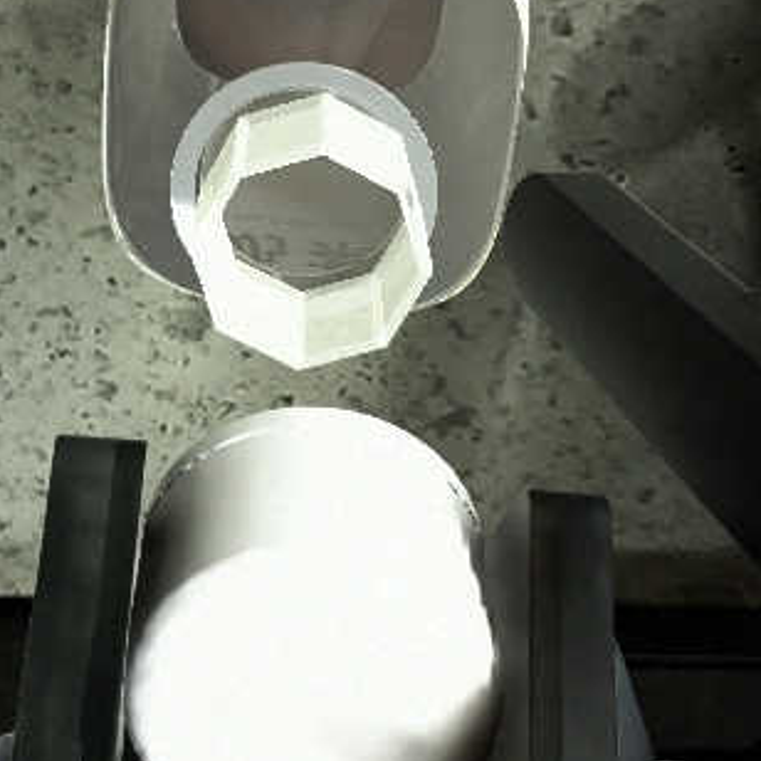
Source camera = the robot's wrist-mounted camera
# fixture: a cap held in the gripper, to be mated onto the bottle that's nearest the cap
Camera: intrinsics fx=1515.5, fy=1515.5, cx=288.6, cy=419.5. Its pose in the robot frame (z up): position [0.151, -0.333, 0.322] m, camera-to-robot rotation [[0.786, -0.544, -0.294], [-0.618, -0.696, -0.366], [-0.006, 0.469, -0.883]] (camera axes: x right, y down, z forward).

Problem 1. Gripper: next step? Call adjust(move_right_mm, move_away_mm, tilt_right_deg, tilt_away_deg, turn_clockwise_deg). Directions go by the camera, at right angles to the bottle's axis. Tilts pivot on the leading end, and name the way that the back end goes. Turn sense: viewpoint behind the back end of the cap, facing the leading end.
adjust(0.5, -14.6, 0, -1, 0)
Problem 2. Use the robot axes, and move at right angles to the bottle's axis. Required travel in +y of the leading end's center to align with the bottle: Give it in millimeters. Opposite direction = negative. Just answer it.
11
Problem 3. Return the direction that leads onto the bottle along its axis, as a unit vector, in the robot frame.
[0.00, 0.00, -1.00]
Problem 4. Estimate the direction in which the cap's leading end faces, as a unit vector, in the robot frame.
[0.01, 0.01, -1.00]
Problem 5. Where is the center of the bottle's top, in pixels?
x=312, y=261
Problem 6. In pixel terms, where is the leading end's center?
x=312, y=553
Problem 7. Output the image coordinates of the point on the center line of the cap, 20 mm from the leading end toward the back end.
x=313, y=692
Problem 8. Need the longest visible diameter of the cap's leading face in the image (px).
339 px
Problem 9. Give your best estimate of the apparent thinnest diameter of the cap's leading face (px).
285 px
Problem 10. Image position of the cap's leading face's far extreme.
x=315, y=690
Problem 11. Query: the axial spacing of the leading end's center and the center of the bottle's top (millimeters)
35 mm
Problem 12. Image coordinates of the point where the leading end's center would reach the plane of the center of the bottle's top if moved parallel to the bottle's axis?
x=310, y=382
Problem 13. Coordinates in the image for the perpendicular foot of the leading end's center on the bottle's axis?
x=315, y=412
